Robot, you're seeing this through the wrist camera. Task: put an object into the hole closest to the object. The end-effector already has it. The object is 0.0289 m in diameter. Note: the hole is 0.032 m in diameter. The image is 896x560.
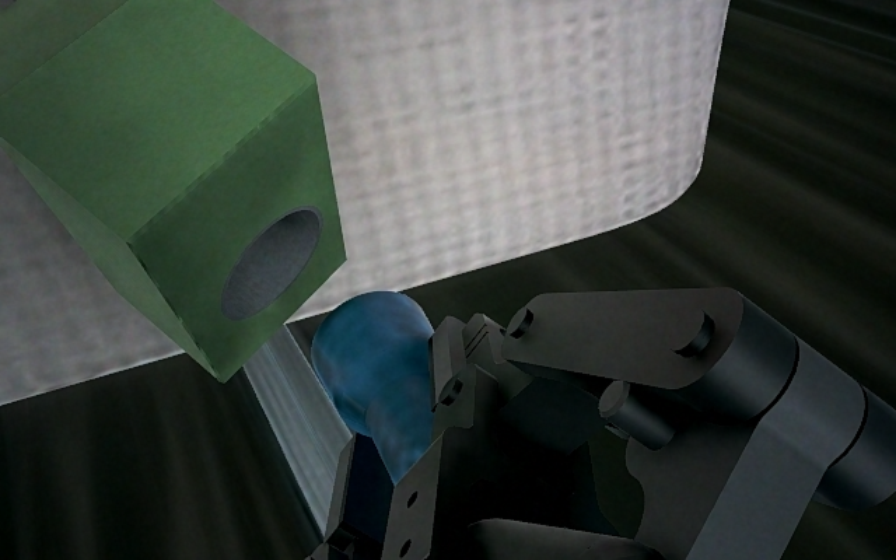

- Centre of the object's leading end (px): [370, 341]
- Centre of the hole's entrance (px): [274, 263]
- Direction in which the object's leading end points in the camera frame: [-0.38, -0.52, 0.76]
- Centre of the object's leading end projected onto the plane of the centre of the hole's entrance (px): [273, 264]

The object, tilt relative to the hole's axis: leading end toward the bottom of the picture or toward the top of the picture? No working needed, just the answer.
Up

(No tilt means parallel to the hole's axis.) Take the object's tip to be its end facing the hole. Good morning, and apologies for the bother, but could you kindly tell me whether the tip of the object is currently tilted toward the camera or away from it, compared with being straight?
Away

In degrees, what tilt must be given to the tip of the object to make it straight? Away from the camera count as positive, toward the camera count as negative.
-36°
